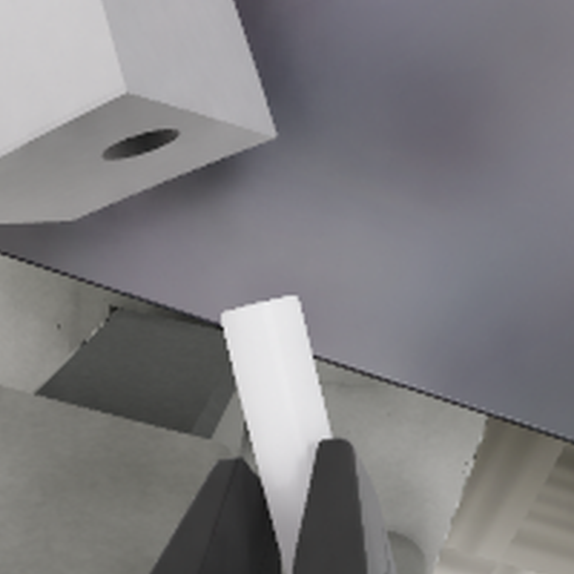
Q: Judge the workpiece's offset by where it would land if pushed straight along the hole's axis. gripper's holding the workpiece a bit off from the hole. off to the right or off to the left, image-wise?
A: to the right
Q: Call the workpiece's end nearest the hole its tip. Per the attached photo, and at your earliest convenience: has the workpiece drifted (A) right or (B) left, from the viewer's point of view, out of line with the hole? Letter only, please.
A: A
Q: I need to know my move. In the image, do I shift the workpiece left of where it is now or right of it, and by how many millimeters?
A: Left of it, 8.0 mm
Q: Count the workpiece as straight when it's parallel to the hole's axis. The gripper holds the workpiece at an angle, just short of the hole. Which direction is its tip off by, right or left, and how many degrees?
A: Right, 4 degrees
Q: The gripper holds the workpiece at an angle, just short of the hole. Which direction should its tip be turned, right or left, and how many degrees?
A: Left, 4 degrees
